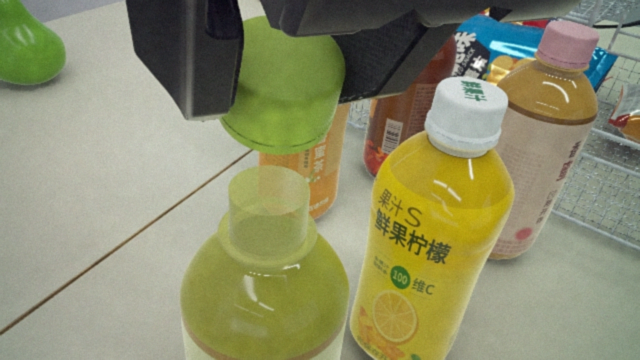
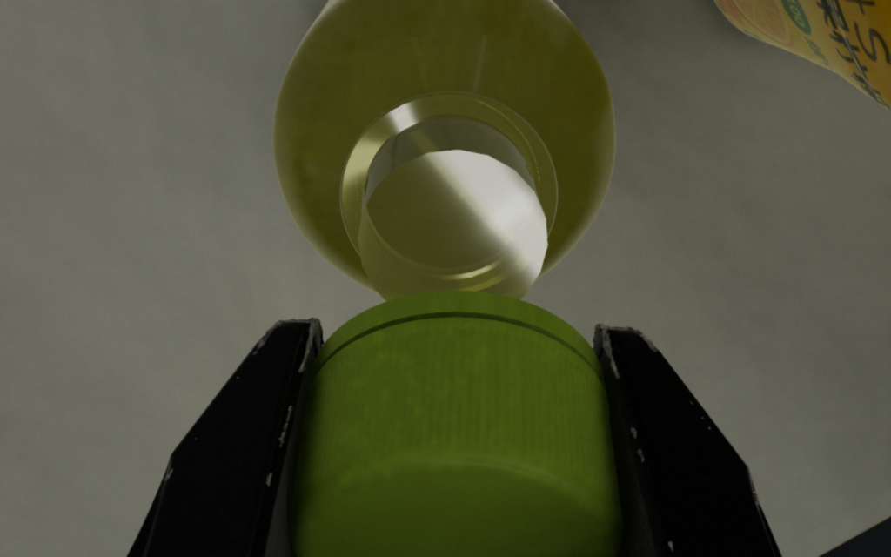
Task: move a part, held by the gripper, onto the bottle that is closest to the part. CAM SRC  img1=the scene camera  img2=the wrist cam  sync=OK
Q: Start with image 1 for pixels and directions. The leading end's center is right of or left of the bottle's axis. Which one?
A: right
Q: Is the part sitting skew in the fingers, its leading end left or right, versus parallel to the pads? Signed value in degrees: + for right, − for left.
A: 0
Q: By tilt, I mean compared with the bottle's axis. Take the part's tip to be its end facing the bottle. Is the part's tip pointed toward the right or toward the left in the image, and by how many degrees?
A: Toward the left, 4°
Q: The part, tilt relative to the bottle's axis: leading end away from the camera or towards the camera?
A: away
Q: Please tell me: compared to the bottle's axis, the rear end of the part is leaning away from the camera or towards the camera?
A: towards
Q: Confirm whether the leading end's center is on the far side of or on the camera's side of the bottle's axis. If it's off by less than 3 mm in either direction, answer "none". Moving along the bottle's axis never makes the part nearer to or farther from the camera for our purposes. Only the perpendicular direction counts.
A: camera's side
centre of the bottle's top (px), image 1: (269, 188)
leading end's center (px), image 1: (275, 109)
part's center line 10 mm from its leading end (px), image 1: (279, 80)
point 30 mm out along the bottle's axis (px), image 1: (272, 97)
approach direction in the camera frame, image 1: [-0.08, 0.80, 0.60]
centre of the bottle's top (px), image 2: (453, 242)
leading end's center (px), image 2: (456, 392)
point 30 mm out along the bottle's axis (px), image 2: (461, 355)
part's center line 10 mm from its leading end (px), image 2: (456, 476)
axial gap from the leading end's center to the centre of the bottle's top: 29.1 mm
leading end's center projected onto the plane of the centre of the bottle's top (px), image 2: (449, 275)
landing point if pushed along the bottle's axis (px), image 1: (272, 198)
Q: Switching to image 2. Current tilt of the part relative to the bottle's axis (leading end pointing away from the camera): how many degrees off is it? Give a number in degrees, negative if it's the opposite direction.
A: -19
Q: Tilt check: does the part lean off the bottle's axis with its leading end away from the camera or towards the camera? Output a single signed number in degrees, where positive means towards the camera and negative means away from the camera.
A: 19
